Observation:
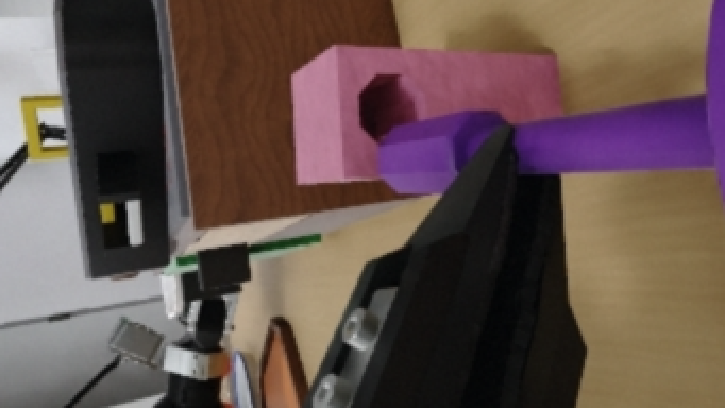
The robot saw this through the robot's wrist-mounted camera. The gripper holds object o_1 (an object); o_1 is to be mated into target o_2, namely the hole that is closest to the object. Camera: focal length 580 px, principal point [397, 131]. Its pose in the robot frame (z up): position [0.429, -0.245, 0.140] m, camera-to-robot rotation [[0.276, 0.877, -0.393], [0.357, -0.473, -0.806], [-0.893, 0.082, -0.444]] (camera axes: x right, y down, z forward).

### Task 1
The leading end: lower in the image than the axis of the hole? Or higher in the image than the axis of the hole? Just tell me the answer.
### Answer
Lower
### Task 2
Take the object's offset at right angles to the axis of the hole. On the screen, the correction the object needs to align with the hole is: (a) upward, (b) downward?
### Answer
(a) upward
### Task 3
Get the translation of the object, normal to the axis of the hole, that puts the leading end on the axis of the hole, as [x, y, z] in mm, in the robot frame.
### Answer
[-13.7, 5.6, -2.7]
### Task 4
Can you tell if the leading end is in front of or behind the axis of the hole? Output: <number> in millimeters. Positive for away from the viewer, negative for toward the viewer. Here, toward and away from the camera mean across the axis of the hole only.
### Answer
-4
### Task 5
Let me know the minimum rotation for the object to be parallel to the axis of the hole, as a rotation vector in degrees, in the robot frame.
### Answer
[-2, 1, 1]
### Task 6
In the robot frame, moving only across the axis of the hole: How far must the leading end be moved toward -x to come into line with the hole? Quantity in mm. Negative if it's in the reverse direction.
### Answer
14
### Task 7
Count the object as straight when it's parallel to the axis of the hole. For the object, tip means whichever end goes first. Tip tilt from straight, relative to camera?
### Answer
2° away from the camera.
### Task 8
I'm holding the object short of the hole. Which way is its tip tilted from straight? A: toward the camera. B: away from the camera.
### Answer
B
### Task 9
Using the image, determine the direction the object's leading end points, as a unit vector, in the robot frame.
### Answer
[-0.40, -0.92, -0.03]
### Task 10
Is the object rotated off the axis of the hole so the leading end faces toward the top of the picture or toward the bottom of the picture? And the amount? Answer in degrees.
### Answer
1° up
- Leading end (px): [407, 159]
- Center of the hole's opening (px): [393, 110]
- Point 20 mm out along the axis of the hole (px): [426, 99]
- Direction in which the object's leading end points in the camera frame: [-0.41, 0.08, 0.91]
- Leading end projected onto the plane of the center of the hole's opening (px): [391, 161]
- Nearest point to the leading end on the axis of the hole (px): [409, 105]
